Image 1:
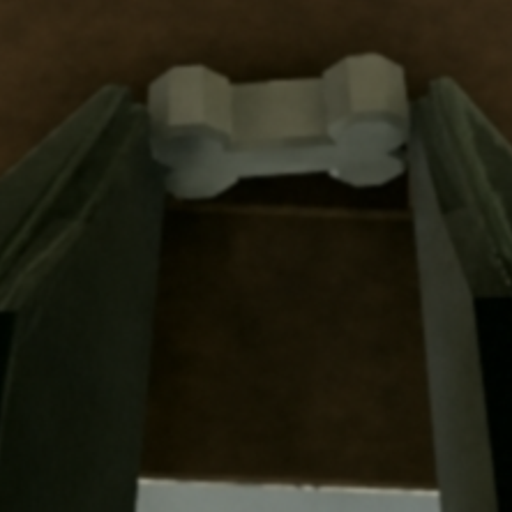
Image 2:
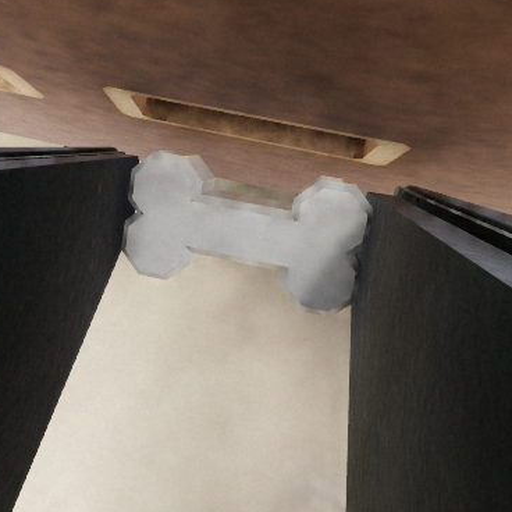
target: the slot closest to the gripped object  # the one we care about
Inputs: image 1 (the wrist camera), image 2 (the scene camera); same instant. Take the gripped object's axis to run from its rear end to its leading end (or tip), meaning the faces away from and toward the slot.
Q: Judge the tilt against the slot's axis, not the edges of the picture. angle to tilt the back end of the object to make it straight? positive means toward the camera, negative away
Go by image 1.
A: +15°
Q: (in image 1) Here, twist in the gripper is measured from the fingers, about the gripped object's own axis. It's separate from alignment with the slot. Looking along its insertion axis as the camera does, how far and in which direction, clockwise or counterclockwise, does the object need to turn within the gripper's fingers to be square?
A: It needs to turn 2° clockwise in the fingers.
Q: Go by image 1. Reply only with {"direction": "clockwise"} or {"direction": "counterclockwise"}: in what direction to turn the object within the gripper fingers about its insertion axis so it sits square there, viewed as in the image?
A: {"direction": "clockwise"}
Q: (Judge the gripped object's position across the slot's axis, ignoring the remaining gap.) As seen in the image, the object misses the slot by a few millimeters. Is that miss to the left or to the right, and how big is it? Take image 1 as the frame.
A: To the left, 2 mm
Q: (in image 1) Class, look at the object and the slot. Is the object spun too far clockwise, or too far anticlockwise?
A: anticlockwise
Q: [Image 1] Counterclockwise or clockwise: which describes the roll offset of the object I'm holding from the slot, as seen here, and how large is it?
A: Counterclockwise, 6°.
